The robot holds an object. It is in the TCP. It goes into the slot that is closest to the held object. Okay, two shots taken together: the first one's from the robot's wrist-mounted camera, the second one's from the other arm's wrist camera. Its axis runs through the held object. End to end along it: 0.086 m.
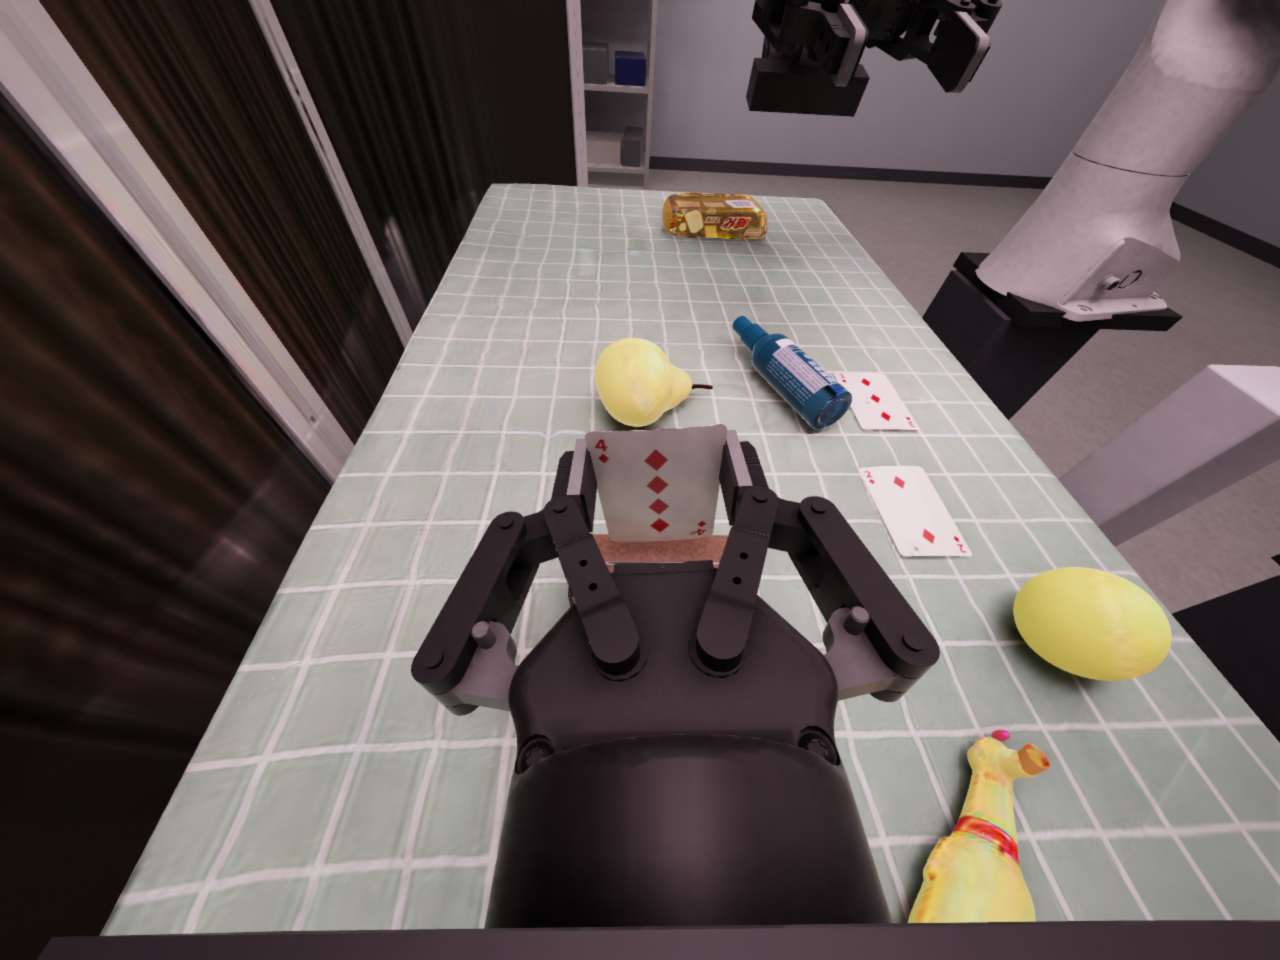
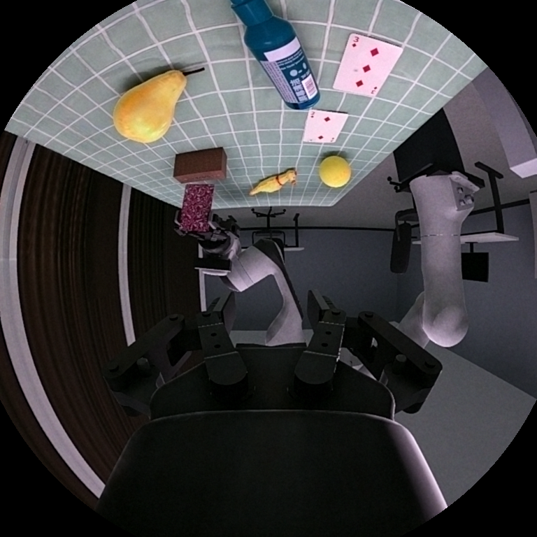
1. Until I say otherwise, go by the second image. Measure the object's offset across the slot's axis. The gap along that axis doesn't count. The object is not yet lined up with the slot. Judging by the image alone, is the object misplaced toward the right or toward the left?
Toward the left
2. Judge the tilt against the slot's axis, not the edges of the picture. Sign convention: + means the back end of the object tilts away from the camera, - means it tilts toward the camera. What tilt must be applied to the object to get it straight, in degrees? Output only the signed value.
-3
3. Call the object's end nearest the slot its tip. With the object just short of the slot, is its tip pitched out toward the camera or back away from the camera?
Out toward the camera
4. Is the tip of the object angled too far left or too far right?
Too far right
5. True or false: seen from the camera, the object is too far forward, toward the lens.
True
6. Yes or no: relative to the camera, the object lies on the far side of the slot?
No
